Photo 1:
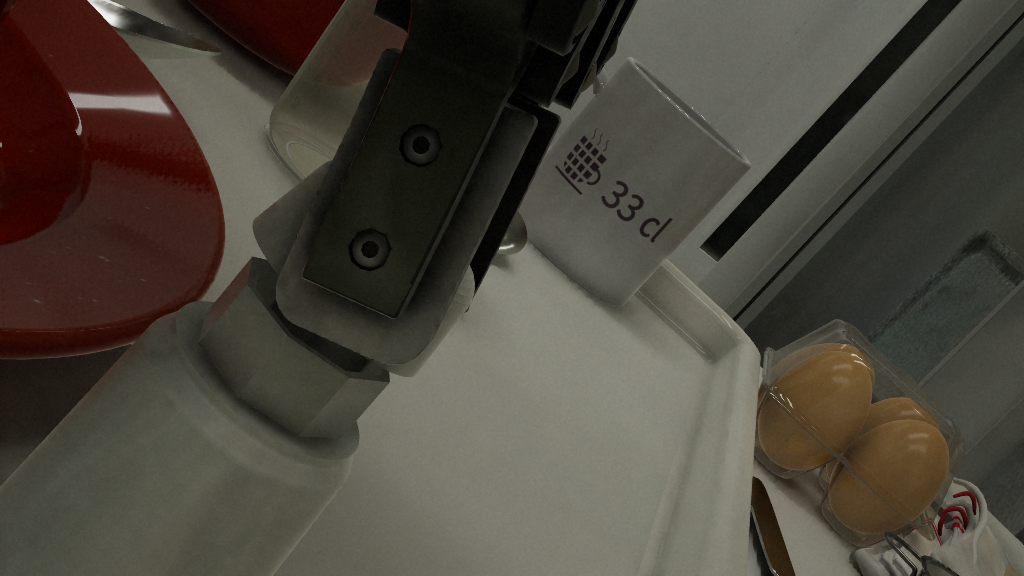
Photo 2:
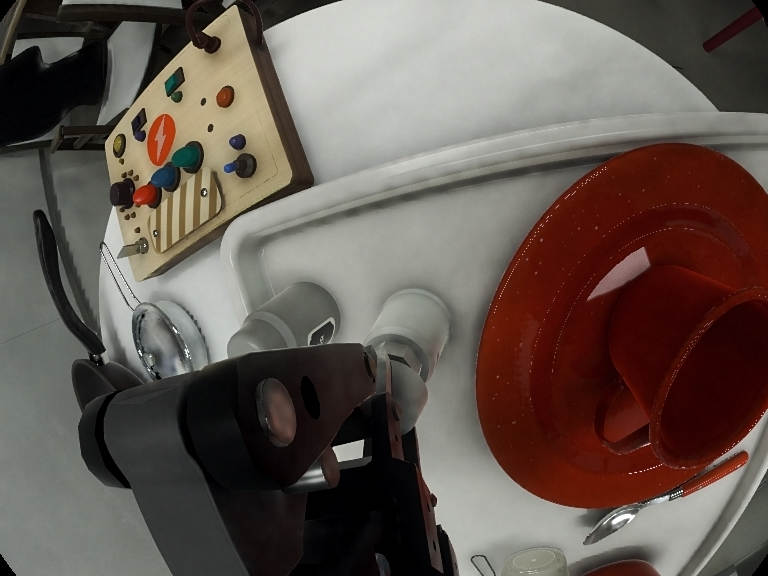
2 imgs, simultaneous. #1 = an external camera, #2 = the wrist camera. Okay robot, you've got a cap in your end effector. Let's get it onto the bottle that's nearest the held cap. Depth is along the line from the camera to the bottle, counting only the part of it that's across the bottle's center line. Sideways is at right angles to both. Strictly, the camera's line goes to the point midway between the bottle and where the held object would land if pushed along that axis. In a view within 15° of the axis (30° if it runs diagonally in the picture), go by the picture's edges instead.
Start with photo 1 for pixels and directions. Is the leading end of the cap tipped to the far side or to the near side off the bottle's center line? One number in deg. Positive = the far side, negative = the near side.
-4
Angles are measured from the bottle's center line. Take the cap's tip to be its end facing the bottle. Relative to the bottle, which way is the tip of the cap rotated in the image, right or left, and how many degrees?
Left, 4 degrees
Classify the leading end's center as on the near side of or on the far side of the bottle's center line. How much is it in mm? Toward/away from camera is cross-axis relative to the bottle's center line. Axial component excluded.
4.3 mm to the far side
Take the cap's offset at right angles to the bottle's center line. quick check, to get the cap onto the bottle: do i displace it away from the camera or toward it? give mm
toward the camera, 4.3 mm
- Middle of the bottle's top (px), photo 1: (320, 319)
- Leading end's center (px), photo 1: (337, 295)
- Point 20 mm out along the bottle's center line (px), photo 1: (409, 215)
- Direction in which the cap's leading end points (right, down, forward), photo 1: [-0.70, 0.69, 0.16]
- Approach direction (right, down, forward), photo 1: [-0.64, 0.73, 0.24]
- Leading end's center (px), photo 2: (390, 391)
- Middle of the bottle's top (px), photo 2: (387, 379)
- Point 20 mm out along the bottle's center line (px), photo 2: (373, 406)
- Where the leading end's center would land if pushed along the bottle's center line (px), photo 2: (391, 387)
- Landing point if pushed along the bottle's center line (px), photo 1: (325, 309)
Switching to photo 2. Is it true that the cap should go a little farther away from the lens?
No
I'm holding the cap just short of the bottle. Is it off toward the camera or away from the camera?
It's off away from the camera.
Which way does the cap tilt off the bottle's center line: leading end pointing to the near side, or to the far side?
Near side
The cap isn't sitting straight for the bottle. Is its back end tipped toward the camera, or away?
Away
